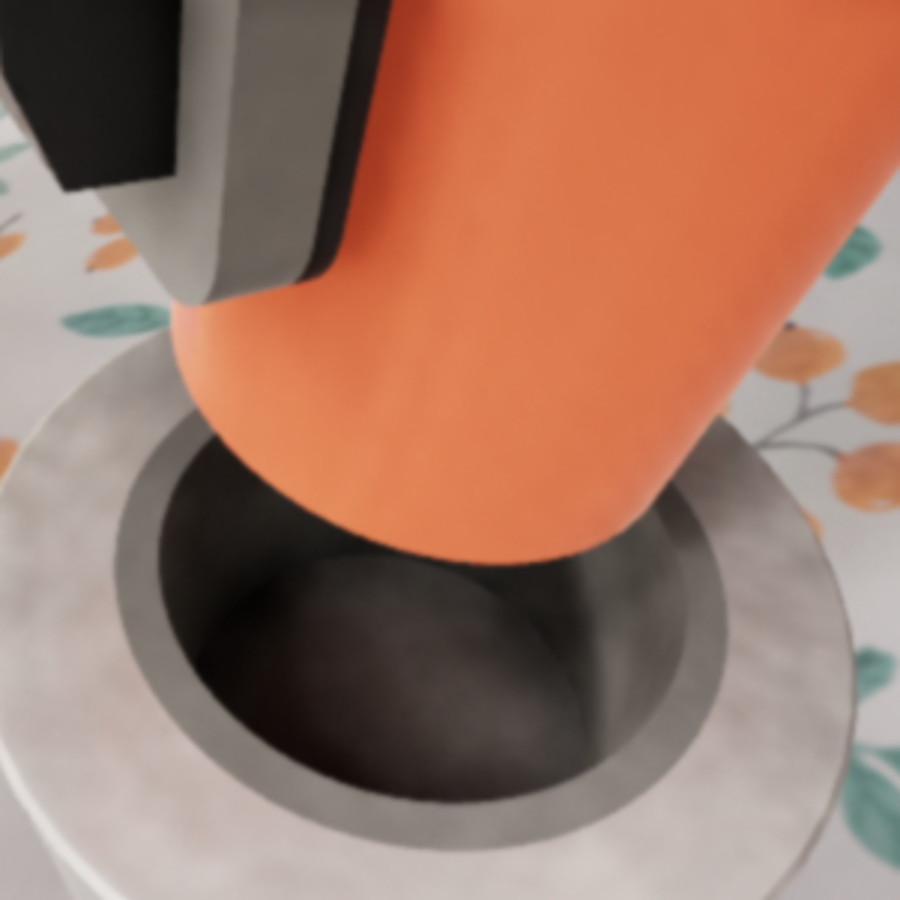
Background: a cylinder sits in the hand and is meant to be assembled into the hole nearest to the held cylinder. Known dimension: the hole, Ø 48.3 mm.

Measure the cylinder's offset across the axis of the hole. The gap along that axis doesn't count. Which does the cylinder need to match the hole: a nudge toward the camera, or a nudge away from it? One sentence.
It needs a nudge toward the camera.

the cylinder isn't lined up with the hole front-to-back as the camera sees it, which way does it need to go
forward, toward the camera

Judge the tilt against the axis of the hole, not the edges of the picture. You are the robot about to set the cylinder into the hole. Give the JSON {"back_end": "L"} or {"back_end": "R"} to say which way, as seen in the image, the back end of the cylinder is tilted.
{"back_end": "R"}

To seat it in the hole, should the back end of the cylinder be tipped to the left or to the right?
left

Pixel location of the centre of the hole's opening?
(426, 552)

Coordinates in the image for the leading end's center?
(428, 365)

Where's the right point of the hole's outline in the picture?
(688, 609)

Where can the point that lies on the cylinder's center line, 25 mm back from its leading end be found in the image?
(532, 73)

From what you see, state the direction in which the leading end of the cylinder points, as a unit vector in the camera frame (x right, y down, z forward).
[-0.22, 0.55, 0.80]

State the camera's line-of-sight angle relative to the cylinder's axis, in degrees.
51 degrees

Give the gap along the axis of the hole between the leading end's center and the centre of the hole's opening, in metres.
0.0120 m

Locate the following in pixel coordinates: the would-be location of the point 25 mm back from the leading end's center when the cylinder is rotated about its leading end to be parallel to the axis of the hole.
(487, 65)

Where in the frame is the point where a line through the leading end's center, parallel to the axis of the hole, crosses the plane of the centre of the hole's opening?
(409, 460)
